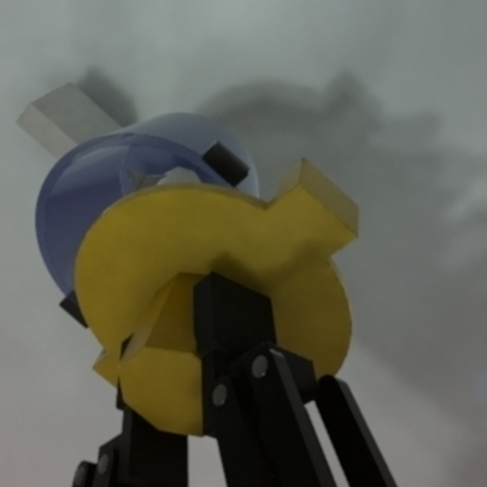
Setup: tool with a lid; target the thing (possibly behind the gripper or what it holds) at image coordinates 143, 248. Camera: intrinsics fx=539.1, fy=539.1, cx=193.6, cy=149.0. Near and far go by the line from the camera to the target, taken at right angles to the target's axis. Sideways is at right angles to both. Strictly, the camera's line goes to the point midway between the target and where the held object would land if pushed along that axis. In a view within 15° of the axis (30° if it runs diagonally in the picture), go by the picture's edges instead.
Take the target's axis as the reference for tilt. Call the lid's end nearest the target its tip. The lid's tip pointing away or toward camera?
toward
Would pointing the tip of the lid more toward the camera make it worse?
Yes
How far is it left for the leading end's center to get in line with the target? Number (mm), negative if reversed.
+21
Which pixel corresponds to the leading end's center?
(215, 281)
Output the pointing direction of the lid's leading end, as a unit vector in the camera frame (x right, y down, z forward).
[0.27, -0.43, 0.86]
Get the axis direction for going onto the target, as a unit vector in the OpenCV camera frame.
[0.25, -0.35, 0.90]
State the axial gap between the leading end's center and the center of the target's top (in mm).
7 mm
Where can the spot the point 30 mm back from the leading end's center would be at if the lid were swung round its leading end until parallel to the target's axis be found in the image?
(185, 361)
